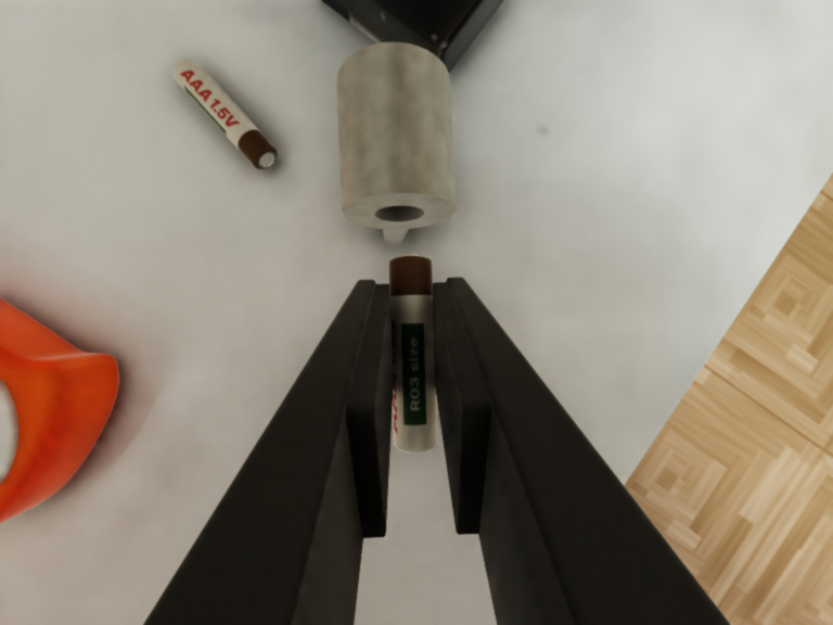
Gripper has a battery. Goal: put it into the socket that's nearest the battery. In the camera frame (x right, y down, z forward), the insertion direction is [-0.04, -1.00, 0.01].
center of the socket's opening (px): [399, 214]
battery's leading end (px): [410, 254]
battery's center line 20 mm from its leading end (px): [412, 339]
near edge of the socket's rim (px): [398, 205]
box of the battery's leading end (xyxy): [389, 249, 430, 258]
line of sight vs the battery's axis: 78.2°
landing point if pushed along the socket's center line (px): [407, 200]
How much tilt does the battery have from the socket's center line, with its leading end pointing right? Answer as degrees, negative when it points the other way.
0.8
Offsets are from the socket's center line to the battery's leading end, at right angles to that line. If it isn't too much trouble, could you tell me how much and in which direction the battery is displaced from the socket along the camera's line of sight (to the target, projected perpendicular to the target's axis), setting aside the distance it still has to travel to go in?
10 mm toward the camera
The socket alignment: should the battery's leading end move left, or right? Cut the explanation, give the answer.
left
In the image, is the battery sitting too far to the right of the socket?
Yes
